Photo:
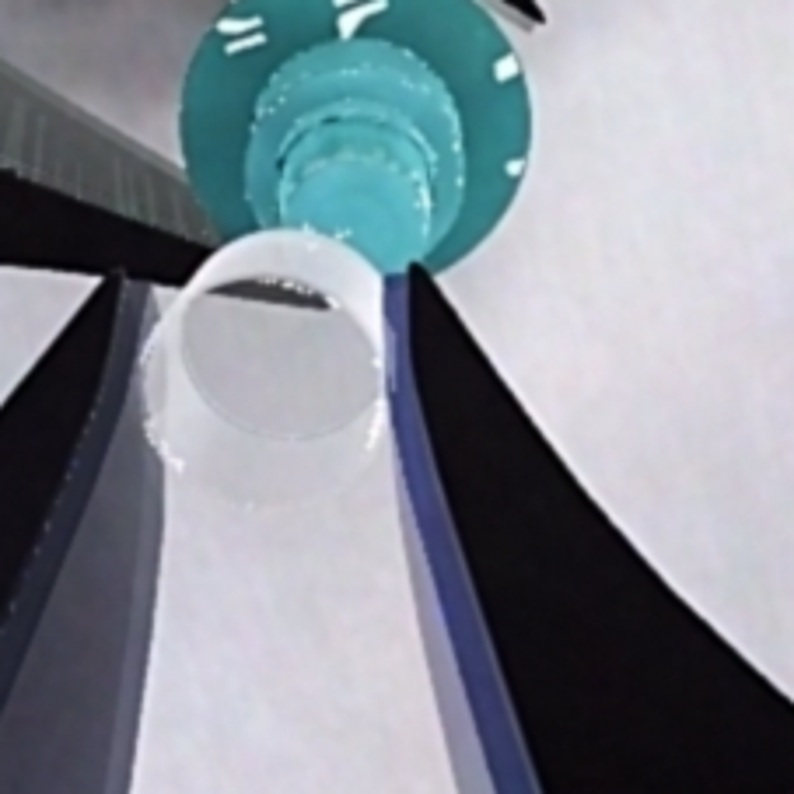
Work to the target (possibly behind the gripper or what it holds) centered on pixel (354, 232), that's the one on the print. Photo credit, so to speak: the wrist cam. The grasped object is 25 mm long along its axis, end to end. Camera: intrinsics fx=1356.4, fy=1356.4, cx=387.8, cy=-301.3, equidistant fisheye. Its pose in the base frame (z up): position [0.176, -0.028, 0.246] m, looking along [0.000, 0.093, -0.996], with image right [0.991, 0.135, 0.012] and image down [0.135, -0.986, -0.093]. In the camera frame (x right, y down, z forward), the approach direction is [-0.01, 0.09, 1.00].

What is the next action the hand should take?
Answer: Tilt the grasped object's tail end 2° right and 11° to the far side, pivoting on its leading end. Move the grasped object 5.1 mm right and 8.7 mm to the near side. Then slide it straight on.
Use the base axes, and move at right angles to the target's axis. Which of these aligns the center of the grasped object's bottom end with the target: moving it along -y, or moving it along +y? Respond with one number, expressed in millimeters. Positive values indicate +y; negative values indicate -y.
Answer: 8.8
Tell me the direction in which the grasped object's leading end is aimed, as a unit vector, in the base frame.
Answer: [0.04, -0.18, -0.98]
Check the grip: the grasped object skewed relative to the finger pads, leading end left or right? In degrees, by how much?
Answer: 0°
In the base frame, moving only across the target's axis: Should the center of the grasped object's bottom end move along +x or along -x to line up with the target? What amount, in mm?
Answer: +x, 4.9 mm
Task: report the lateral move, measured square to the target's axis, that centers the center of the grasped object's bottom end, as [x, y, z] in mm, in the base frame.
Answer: [4.9, 8.8, 0.0]
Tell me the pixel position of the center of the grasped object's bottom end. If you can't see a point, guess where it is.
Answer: (288, 335)
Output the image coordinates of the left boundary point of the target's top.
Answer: (278, 224)
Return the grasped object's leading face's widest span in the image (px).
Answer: 222 px
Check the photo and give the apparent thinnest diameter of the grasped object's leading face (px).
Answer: 209 px
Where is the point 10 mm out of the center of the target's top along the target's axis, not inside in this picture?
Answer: (352, 265)
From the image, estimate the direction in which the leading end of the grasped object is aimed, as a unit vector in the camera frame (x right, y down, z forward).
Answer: [0.01, 0.28, 0.96]
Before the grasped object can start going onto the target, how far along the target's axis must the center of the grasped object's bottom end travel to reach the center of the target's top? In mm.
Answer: 7.4 mm
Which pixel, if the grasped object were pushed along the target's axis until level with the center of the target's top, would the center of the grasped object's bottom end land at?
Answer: (293, 308)
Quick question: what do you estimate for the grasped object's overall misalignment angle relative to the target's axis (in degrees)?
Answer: 11°
